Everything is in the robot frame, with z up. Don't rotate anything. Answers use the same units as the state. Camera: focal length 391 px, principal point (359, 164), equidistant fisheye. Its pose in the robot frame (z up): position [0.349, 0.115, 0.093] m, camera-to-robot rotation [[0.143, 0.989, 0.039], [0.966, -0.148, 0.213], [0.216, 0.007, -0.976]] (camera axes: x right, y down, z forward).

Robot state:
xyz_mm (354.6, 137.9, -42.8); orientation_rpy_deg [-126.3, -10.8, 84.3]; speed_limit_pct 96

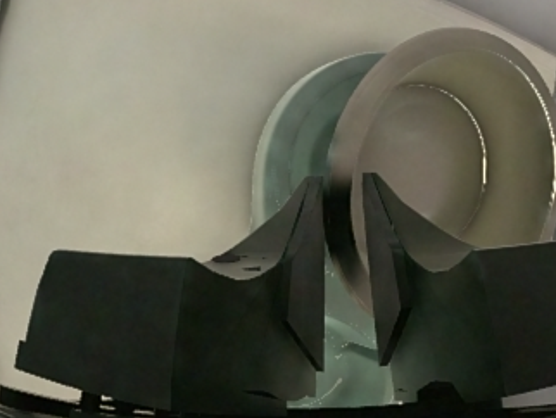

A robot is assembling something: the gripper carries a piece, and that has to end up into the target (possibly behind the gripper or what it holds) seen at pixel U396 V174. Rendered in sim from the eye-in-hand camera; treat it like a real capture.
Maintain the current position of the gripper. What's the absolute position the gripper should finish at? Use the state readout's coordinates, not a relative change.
(354.6, 137.9, -42.8)

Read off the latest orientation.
[-126.3, -10.8, 84.3]

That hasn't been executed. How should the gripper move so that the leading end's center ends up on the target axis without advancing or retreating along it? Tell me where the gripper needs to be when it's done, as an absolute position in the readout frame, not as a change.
(354.6, 137.0, -42.8)
